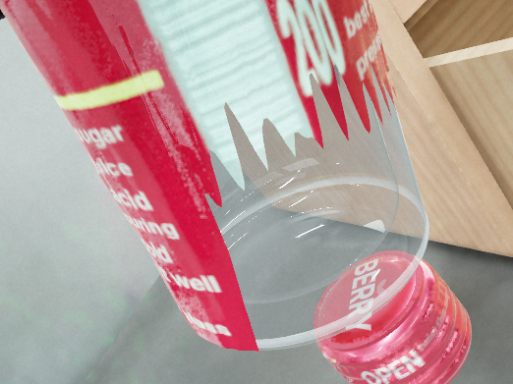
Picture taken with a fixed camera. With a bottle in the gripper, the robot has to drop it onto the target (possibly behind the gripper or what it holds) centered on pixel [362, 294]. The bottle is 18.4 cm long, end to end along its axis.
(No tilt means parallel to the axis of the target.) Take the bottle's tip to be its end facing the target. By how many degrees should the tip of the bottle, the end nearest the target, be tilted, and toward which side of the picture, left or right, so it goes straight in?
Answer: 15° to the right
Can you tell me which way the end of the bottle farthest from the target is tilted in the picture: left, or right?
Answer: Right
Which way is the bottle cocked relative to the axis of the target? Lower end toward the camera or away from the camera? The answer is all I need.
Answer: Away
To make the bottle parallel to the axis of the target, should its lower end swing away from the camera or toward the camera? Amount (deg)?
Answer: Toward, 8°
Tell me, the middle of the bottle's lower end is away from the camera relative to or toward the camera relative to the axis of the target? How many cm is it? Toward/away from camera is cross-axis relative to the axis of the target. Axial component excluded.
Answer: Away, 1.3 cm
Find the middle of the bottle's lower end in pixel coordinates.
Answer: (304, 265)
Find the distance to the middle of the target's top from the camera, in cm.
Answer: 10.5 cm
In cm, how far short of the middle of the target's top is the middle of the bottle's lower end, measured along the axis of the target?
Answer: 0.7 cm
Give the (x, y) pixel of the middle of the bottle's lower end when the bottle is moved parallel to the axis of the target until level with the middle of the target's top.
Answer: (321, 284)
